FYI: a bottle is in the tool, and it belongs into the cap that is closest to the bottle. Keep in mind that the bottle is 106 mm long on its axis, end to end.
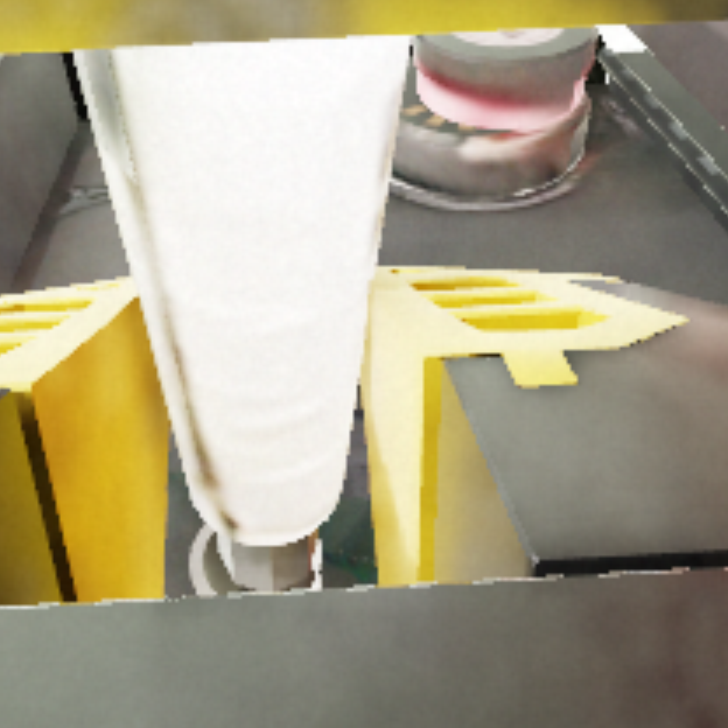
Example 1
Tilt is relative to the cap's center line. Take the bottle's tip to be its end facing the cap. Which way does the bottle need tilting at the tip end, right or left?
Right
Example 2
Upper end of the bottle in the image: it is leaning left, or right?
right
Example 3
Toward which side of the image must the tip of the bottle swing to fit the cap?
Right
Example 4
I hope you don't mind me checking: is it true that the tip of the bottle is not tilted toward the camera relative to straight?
Yes
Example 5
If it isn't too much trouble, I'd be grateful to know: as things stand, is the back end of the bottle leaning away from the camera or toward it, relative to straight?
Toward
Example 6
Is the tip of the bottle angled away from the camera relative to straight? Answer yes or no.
yes
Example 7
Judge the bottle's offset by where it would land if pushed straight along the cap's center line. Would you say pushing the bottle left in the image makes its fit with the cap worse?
No
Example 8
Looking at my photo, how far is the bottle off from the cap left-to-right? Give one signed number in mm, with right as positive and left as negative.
+3 mm
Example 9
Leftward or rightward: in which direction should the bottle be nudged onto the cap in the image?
Leftward
